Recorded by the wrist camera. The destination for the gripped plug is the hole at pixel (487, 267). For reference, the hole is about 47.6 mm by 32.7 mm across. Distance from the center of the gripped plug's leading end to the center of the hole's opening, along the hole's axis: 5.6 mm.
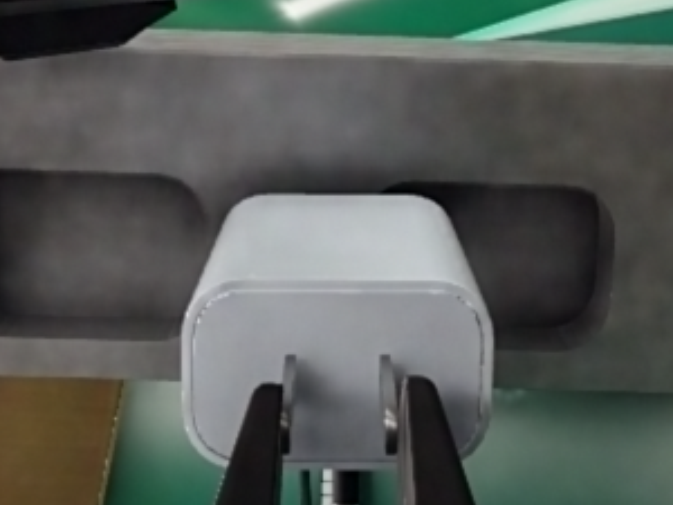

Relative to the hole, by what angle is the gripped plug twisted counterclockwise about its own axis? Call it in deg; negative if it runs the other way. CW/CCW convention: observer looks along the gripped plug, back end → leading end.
1

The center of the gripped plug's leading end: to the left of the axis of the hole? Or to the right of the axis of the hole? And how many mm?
27 mm left

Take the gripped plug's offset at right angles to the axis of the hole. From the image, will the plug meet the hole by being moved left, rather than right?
No

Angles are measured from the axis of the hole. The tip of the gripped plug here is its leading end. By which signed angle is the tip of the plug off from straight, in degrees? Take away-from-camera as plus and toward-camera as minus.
+2°

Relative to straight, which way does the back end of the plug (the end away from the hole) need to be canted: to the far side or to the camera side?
Far side

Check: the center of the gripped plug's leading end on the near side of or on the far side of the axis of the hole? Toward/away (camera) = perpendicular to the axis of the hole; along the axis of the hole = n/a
near side

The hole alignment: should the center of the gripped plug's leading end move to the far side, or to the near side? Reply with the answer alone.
far side

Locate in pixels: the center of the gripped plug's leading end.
(337, 266)

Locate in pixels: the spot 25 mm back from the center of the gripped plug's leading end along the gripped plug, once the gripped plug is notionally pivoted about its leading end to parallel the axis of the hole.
(337, 327)

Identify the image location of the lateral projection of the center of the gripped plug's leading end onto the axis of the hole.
(492, 279)

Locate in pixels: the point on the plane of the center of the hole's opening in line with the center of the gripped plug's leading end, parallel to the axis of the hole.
(337, 255)
